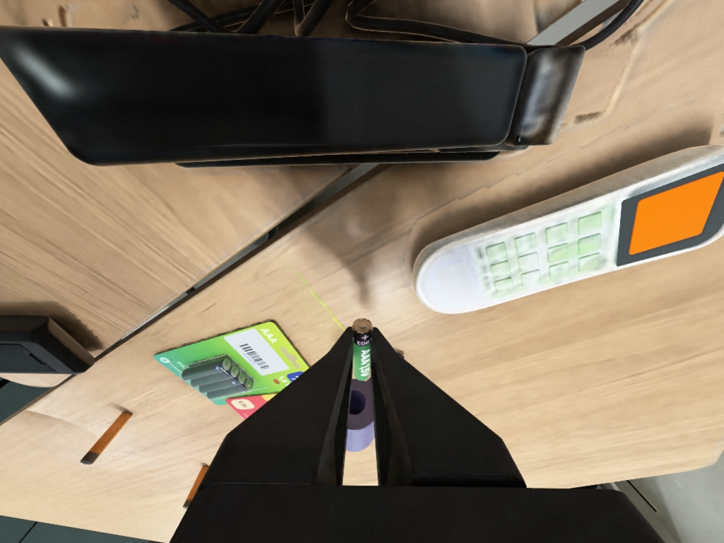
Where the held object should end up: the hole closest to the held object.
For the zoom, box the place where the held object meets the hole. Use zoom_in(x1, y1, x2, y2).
zoom_in(280, 310, 410, 440)
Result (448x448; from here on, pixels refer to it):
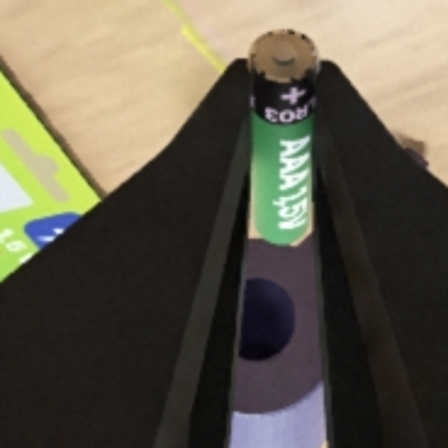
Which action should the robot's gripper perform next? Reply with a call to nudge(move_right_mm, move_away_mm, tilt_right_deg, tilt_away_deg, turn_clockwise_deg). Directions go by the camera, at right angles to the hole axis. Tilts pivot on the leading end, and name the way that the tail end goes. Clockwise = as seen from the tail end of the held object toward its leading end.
nudge(-4.6, 0.5, 0, 4, 0)
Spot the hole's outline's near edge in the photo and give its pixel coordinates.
(255, 360)
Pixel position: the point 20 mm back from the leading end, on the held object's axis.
(282, 151)
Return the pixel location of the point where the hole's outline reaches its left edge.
(216, 317)
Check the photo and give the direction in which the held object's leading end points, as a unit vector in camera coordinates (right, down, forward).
[-0.01, 0.81, 0.59]
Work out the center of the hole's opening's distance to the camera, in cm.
17.5 cm
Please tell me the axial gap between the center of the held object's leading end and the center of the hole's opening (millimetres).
34.6
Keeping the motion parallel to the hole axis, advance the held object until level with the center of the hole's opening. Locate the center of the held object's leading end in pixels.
(279, 320)
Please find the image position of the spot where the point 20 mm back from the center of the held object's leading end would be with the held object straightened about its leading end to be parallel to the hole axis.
(283, 143)
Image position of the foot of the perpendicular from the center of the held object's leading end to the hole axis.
(255, 214)
